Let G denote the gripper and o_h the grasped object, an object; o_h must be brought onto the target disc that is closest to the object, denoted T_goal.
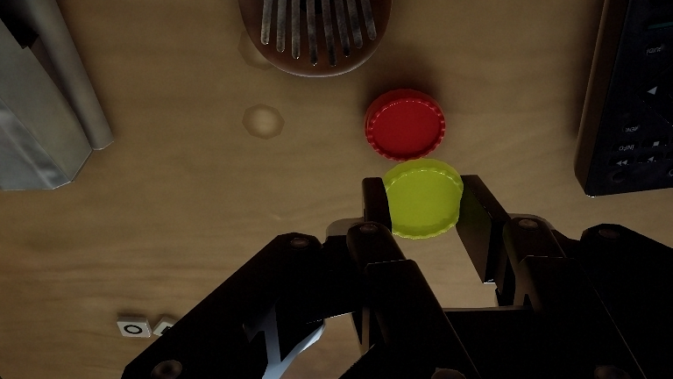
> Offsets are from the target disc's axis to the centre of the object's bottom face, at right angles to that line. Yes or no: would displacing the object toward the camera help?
Yes

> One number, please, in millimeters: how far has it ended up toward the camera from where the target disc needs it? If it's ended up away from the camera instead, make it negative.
-3.6 mm

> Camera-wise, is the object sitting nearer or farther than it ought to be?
farther

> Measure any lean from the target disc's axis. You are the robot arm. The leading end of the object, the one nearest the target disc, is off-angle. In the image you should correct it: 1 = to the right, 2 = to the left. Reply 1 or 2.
1

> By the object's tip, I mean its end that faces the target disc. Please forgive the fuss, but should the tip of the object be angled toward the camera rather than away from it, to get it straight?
Yes

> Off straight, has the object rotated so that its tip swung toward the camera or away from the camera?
Away from the camera
